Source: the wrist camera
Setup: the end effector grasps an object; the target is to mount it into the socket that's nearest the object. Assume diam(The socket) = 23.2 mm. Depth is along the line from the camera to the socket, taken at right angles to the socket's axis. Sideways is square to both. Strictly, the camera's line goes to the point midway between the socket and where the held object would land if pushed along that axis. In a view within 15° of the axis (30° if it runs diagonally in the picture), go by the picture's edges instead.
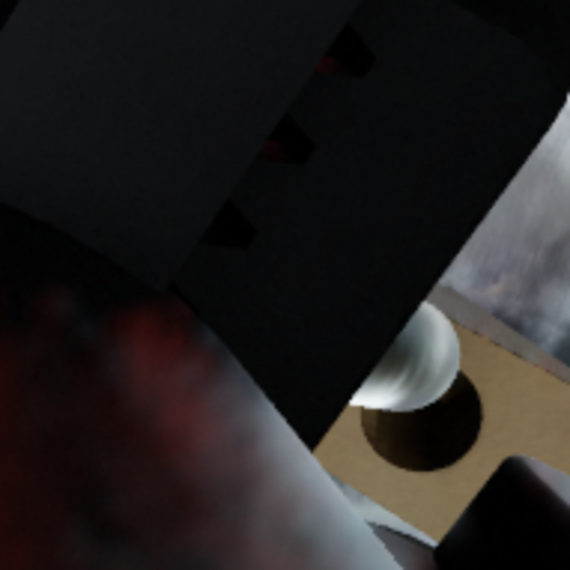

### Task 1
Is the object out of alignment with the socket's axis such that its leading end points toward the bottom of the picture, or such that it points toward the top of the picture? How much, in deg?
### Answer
Up, 4.0°

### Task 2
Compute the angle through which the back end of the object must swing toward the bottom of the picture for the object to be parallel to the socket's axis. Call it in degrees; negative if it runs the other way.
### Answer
-4.0

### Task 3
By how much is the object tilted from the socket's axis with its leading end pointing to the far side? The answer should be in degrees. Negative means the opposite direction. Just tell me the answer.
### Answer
5.5

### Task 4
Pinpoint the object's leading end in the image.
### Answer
(398, 353)

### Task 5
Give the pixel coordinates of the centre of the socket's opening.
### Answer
(419, 413)

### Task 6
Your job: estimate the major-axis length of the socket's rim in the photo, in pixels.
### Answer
123 px

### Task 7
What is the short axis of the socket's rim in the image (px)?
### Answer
115 px

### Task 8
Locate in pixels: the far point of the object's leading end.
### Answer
(343, 328)

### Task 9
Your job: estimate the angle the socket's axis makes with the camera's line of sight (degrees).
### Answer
20.2°

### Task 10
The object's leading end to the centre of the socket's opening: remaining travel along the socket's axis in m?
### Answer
0.022 m

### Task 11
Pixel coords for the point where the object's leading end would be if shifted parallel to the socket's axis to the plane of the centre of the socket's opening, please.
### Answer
(438, 373)

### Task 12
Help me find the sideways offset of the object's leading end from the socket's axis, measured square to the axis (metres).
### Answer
0.009 m
